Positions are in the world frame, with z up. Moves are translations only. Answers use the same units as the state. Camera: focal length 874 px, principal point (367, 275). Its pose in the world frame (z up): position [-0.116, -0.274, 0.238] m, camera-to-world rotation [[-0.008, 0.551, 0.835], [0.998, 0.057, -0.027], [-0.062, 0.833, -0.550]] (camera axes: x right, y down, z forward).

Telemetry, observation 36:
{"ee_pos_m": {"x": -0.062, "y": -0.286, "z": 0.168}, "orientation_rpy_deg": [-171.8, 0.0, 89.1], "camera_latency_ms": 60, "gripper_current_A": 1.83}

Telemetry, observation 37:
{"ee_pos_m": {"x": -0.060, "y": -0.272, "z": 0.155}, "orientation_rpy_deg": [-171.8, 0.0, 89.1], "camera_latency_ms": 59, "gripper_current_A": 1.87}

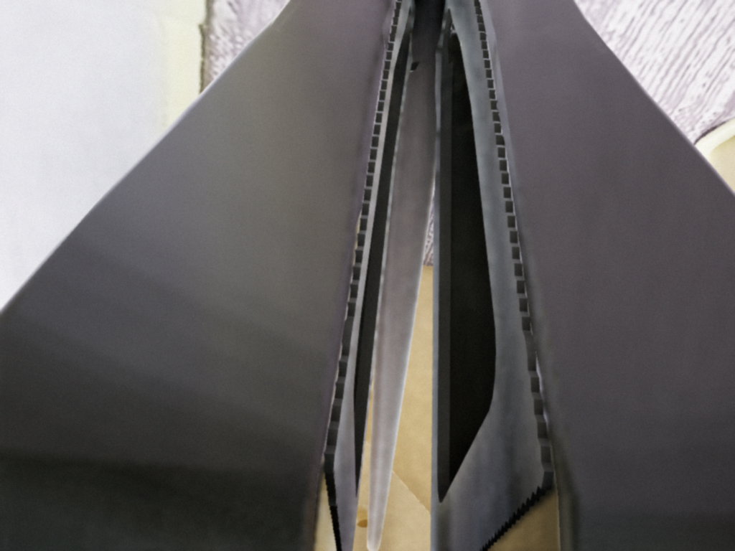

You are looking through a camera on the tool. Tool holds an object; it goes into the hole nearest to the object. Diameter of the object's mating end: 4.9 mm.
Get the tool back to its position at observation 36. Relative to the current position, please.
{"x": -0.002, "y": -0.014, "z": 0.013}
